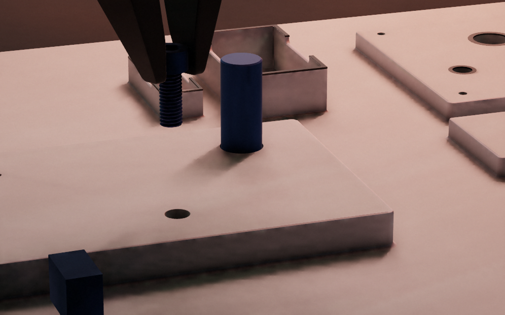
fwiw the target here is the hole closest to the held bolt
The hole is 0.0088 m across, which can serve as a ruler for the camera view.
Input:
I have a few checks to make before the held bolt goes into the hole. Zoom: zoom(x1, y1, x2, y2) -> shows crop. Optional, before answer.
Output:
zoom(40, 0, 310, 270)
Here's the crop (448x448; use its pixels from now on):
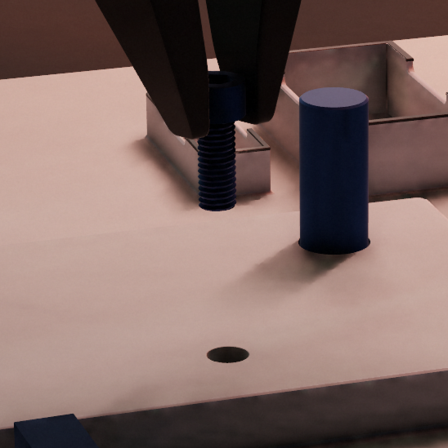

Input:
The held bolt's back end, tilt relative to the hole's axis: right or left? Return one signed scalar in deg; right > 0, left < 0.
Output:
0

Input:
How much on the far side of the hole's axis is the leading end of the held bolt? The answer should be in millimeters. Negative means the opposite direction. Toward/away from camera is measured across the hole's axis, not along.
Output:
5.5

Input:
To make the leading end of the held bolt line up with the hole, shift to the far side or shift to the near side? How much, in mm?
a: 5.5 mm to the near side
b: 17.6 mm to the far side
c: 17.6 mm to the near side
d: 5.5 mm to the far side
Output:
a

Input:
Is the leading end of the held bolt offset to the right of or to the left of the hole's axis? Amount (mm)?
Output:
1.7 mm left

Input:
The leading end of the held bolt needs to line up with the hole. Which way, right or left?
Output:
Right

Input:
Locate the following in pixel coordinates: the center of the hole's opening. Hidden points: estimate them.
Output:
[227, 354]

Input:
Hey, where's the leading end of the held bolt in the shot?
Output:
[217, 205]

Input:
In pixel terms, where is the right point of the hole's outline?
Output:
[248, 354]

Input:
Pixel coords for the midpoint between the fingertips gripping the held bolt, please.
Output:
[222, 127]

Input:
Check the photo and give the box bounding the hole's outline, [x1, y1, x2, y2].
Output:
[207, 346, 248, 362]

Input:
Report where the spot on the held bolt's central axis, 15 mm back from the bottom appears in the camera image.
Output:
[216, 139]

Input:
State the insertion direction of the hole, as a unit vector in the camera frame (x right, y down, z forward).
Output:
[0.00, 0.93, 0.36]

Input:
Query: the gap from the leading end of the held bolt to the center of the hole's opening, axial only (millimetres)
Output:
32.1

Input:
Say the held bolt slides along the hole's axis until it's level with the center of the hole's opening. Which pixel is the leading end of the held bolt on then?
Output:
[219, 344]

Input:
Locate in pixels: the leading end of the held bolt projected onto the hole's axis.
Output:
[225, 214]

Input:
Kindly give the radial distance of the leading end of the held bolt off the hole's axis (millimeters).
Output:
5.8
